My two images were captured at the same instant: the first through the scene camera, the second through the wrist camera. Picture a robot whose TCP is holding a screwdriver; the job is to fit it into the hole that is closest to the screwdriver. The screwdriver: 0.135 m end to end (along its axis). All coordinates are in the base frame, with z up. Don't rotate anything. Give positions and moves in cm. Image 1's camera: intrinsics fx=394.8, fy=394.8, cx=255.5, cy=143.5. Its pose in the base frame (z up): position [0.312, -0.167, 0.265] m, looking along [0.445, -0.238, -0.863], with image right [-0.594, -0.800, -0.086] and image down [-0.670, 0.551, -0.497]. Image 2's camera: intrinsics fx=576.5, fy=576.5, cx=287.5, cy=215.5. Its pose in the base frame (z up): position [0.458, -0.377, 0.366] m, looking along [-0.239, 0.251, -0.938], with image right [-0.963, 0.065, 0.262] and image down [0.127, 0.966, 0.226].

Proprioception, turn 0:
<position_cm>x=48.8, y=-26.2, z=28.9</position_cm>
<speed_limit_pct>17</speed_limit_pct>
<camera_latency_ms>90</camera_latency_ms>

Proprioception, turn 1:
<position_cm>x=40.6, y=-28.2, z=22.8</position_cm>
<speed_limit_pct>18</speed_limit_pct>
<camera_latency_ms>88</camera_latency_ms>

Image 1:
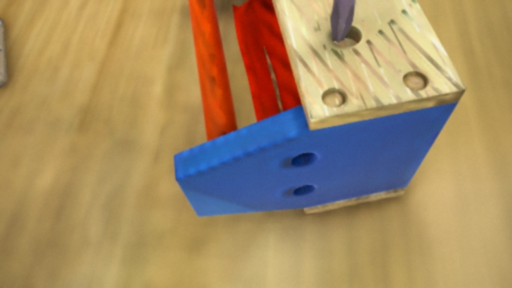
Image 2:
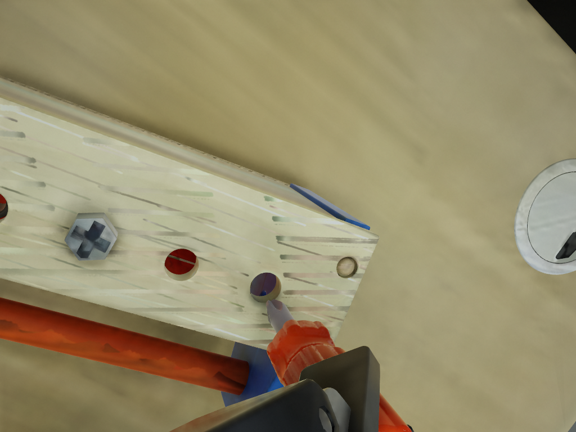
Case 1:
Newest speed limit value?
18%

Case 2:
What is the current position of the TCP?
x=40.6, y=-28.2, z=22.8

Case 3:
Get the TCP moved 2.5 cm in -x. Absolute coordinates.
x=38.1, y=-28.2, z=22.8
